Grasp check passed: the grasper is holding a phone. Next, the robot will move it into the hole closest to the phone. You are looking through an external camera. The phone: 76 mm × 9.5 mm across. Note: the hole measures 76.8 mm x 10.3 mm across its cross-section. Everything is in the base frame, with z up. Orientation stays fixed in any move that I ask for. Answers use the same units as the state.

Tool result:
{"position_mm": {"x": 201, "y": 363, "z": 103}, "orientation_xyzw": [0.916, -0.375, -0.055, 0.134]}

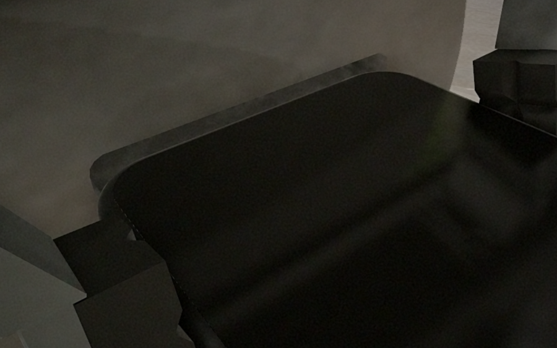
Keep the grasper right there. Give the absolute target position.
{"x": 201, "y": 363, "z": 103}
